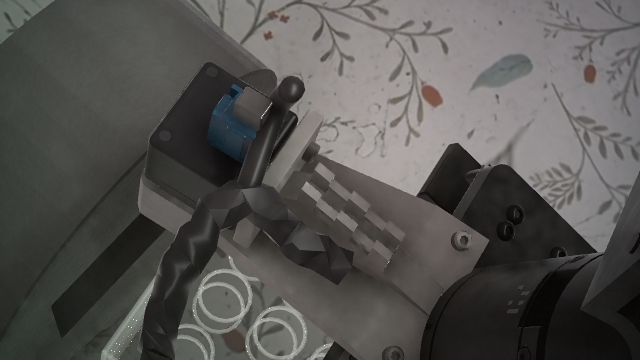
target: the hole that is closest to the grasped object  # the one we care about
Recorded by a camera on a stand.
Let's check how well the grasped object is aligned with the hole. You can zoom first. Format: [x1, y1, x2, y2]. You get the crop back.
[0, 0, 360, 360]
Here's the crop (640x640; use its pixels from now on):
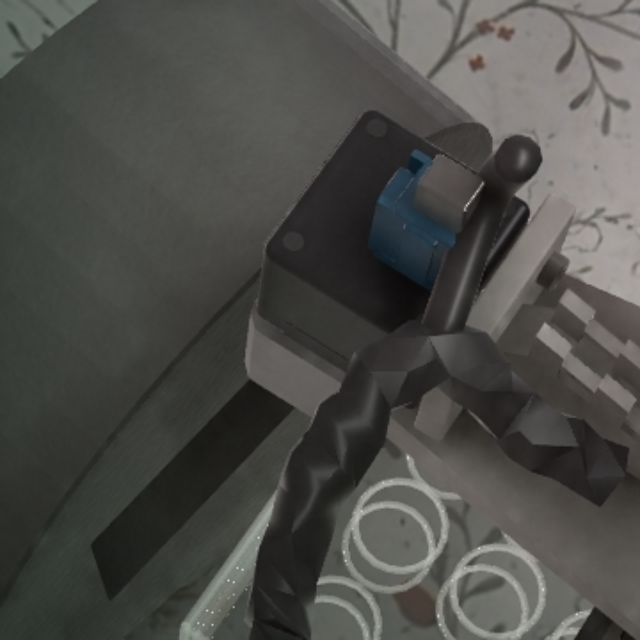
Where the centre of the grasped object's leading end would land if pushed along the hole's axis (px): (246, 444)
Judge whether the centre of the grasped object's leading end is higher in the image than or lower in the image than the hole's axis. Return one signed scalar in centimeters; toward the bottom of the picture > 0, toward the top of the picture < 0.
+0.30
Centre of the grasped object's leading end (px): (291, 483)
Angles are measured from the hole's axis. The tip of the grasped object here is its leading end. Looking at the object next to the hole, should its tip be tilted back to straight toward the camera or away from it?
Its tip should be tilted back away from the camera.
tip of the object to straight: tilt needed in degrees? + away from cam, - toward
+6°
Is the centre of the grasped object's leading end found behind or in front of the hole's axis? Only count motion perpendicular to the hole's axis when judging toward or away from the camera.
Behind
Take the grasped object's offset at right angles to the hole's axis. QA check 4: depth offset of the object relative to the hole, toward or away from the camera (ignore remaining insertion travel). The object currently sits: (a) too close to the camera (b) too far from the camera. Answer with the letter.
b
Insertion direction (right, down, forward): [-0.76, -0.64, 0.13]
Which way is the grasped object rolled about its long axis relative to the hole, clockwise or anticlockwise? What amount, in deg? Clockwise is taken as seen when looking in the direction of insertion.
Clockwise, 1°
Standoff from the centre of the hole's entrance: 1.15 cm
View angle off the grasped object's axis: 86°
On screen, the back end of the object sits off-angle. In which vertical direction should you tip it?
Down
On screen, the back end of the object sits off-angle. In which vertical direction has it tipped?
Up
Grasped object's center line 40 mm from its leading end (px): (465, 600)
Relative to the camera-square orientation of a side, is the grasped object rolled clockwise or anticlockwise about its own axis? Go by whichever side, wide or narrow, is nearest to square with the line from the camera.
Clockwise
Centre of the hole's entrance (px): (246, 422)
